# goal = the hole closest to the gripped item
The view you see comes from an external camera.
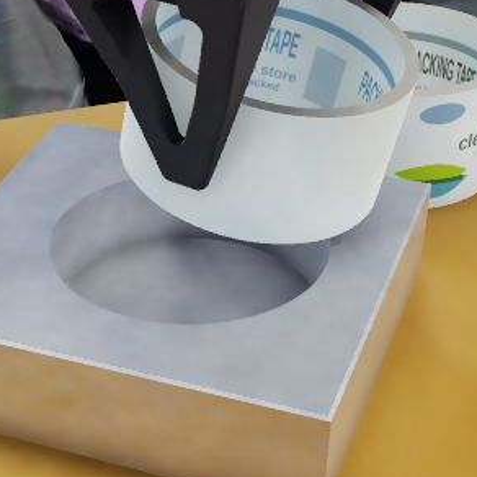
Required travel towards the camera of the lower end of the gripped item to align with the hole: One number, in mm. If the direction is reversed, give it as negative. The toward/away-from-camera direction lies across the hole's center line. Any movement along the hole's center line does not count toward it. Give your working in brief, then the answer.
Bottom at (249, 161), hole at (188, 241)
Gap along the axis ≈ 14.6 mm
Pushed straight in, it lands at (247, 199)
Its miss has a component of 42.5 px further from the camera
Scale that way ≈ 1.62 px/mm
Offset = 42.5 / 1.62 = 26.2 mm
So: 26.2

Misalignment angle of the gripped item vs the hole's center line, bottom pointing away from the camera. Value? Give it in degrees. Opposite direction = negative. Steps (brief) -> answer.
Bottom at (249, 161)
30 mm back along its center line: (269, 80)
If it were straight, that would be at (252, 75)
The difference has a component of 3.8 px nearer to the camera
At about 1.41 px/mm, that's 3.8 / 1.41 = 2.7 mm
Its tail end leans asin(2.7 / 30) = 5° that way, so its bottom points further from the camera
So: 5

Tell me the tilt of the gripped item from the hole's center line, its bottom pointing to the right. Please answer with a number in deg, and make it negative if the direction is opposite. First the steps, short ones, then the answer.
Bottom at (249, 161)
30 mm back along its center line: (269, 80)
If it were straight, that would be at (252, 75)
The difference has a component of 16.8 px to the right
At about 3.25 px/mm, that's 16.8 / 3.25 = 5.2 mm
Its tail end leans asin(5.2 / 30) = 10° that way, so its bottom points to the left
So: -10

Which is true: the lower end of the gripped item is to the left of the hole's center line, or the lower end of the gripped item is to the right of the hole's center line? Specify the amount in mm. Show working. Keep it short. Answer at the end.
Bottom at (249, 161), hole at (188, 241)
Gap along the axis ≈ 14.6 mm
Pushed straight in, it lands at (247, 199)
Its miss has a component of 58.1 px to the right
Scale that way ≈ 3.08 px/mm
Offset = 58.1 / 3.08 = 18.9 mm
So: 18.9 mm right

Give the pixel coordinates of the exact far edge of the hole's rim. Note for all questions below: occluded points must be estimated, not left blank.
(192, 171)

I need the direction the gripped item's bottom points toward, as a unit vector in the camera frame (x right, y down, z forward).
[-0.14, 0.71, 0.69]

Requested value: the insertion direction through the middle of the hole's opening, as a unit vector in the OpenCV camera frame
[0.03, 0.78, 0.62]

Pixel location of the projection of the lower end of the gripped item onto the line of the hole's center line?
(188, 201)

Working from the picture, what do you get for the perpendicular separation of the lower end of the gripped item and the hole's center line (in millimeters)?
32.3
